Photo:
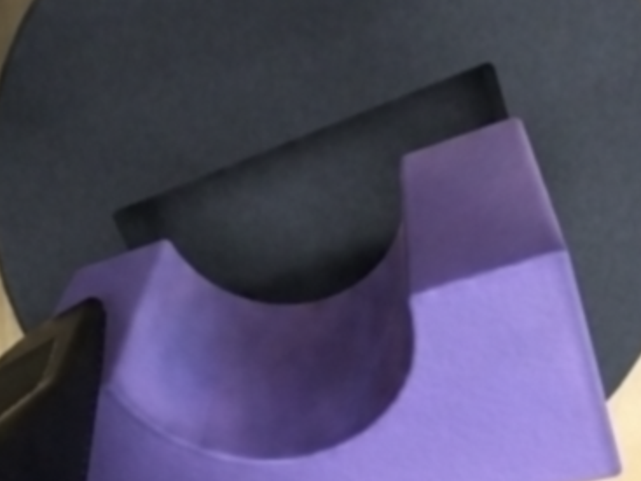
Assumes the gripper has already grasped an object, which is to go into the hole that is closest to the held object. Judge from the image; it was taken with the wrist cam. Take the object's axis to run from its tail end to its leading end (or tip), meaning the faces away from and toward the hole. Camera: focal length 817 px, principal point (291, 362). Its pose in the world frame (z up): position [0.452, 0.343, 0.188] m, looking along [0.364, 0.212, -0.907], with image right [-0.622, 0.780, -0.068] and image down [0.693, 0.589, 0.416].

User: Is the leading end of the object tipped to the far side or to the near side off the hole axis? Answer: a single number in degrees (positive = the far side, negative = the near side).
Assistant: -14

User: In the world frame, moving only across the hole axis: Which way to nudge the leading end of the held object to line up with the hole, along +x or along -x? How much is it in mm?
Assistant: 0 mm

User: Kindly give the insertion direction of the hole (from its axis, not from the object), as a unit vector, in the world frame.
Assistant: [0.00, 0.00, -1.00]

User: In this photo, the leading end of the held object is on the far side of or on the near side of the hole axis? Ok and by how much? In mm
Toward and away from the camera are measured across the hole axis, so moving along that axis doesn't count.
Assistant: 0 mm

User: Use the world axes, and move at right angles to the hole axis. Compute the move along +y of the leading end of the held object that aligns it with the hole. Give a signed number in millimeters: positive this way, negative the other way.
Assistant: 0

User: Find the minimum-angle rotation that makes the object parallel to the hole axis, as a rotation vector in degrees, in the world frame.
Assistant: [8, -11, 0]

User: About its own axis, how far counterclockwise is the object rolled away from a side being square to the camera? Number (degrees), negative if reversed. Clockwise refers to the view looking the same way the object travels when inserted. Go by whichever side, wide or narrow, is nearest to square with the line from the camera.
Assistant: +27
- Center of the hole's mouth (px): (328, 236)
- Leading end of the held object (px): (319, 291)
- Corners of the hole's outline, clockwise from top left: (110, 212), (492, 59), (550, 260), (193, 382)
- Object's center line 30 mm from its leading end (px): (307, 411)
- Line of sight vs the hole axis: 16°
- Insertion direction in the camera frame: [0.07, -0.42, 0.91]
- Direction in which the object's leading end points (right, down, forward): [0.08, -0.62, 0.78]
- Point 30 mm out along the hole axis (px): (323, 285)
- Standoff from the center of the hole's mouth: 32 mm
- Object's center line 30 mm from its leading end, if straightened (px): (311, 367)
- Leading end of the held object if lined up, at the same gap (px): (323, 290)
